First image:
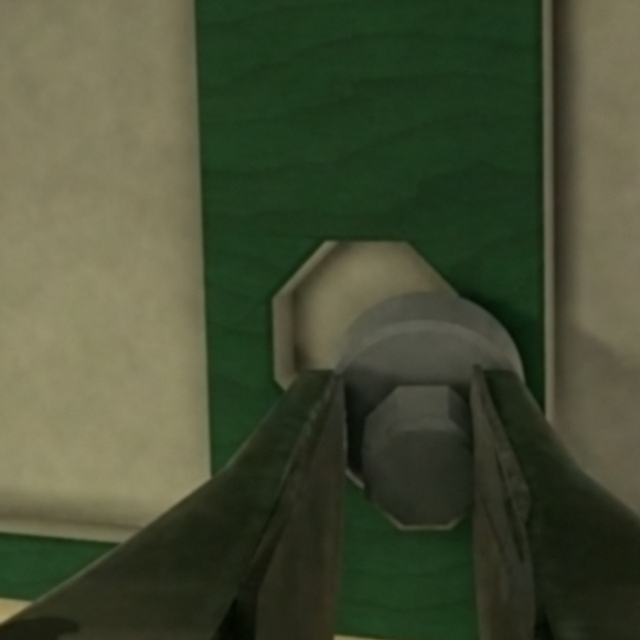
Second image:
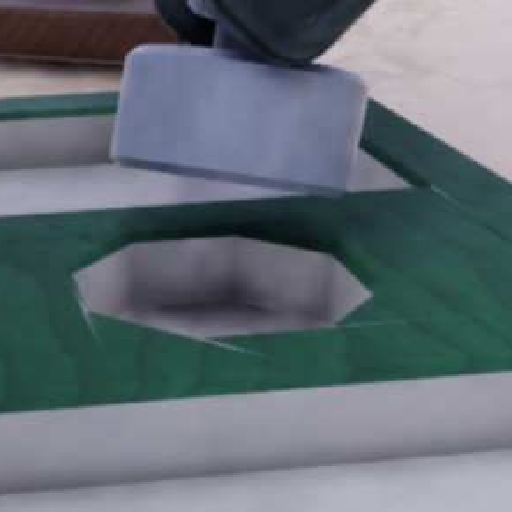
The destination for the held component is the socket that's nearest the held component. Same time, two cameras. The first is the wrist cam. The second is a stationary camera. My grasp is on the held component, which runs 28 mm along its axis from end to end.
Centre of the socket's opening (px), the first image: [365, 343]
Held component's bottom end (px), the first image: [425, 379]
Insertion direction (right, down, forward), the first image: [0.30, -0.10, 0.95]
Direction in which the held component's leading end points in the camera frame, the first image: [0.06, -0.30, 0.95]
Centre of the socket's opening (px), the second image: [218, 275]
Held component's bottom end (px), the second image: [226, 182]
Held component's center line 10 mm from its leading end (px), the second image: [243, 88]
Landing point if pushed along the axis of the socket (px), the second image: [223, 240]
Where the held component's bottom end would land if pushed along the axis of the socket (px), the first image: [437, 370]
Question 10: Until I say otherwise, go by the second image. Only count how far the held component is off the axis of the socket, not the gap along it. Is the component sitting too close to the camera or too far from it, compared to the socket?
Too far
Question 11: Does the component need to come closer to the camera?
Yes.
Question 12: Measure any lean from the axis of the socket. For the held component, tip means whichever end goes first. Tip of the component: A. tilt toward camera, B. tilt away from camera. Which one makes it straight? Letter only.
B
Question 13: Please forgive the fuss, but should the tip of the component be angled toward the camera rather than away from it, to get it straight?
No
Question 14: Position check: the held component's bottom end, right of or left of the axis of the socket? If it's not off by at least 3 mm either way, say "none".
none
